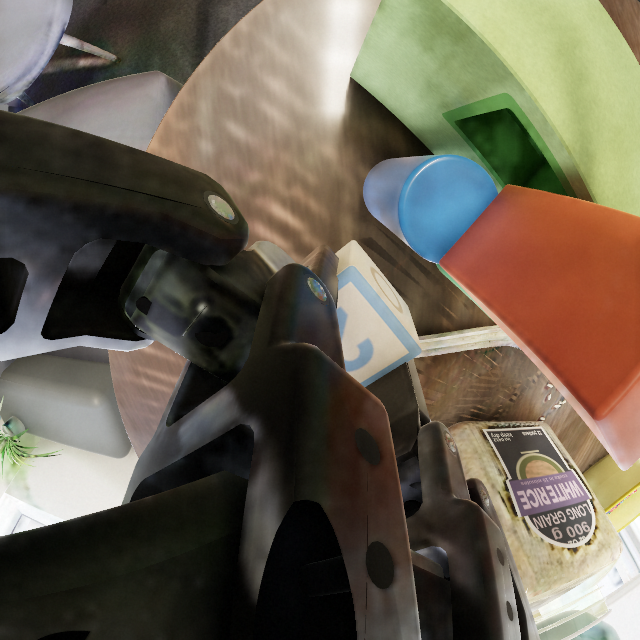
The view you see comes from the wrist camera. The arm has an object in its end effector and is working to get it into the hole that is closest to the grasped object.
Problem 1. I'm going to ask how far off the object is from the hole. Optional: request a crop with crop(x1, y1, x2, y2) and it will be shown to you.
crop(300, 60, 640, 400)
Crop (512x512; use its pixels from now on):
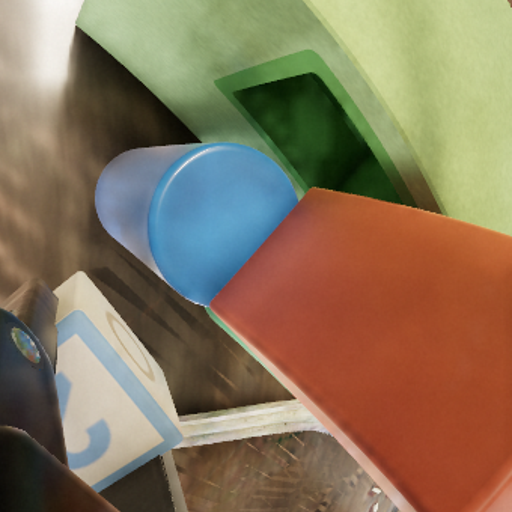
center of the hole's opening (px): [320, 151]
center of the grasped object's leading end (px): [130, 345]
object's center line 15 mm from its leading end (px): [69, 389]
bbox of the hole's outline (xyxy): [230, 71, 417, 230]
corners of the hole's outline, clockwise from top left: [230, 92], [315, 71], [417, 230], [320, 204]
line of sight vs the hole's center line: 65°
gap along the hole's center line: 52 mm
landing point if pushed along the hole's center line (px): [312, 159]
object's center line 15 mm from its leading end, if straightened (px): [76, 399]
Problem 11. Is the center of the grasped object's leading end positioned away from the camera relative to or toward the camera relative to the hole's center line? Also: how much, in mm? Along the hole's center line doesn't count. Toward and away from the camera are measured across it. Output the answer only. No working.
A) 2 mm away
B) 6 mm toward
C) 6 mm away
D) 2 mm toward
C
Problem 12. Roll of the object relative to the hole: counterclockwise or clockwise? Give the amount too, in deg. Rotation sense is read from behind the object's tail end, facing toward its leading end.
counterclockwise, 6°
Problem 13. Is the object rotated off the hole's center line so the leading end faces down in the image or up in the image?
down
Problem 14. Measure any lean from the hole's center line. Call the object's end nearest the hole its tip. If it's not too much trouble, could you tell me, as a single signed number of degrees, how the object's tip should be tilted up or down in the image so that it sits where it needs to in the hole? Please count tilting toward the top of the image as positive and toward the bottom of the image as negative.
+9°
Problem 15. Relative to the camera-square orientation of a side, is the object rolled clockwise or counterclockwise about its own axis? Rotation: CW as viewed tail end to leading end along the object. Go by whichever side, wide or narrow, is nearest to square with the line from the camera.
clockwise
